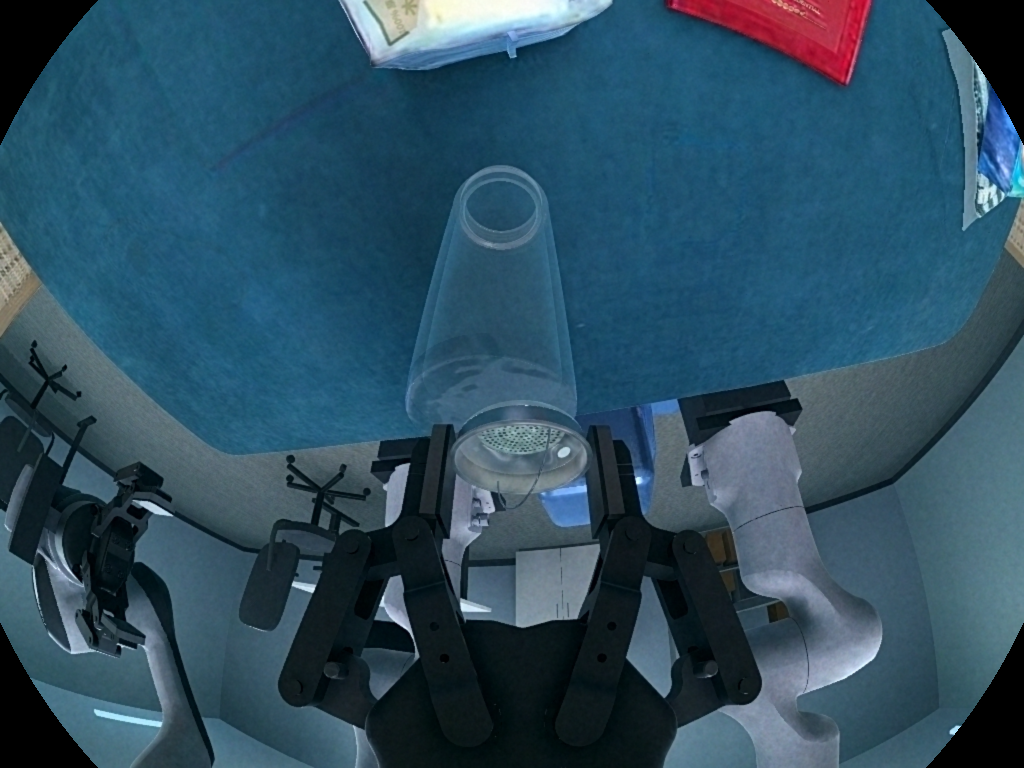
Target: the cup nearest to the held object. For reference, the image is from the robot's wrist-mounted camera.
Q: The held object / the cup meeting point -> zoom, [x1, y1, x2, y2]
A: [280, 130, 730, 580]
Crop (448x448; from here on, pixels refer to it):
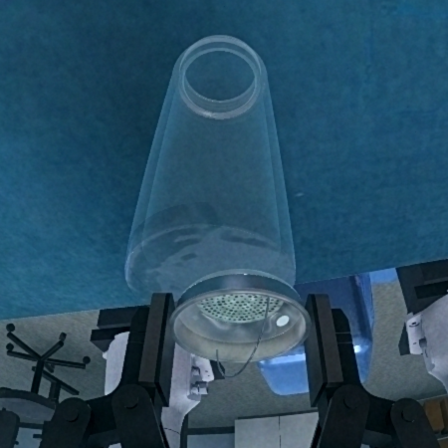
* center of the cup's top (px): [209, 283]
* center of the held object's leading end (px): [239, 298]
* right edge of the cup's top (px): [295, 283]
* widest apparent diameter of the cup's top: 172 px
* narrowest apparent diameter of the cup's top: 99 px
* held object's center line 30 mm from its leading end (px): [240, 370]
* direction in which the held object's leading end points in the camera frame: [0.00, -0.75, 0.67]
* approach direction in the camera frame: [0.00, -0.78, 0.63]
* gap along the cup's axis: 5 mm
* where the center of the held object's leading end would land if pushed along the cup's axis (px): [239, 287]
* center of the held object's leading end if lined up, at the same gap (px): [209, 294]
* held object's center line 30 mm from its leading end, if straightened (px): [240, 371]
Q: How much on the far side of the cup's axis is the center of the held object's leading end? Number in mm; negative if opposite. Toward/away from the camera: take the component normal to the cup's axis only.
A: 3
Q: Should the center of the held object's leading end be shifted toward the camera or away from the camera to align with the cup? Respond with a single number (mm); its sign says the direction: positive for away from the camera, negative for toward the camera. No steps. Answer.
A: -3
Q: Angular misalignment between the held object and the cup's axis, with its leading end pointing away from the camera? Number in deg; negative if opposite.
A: 3
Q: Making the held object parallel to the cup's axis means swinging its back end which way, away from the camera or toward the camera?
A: away
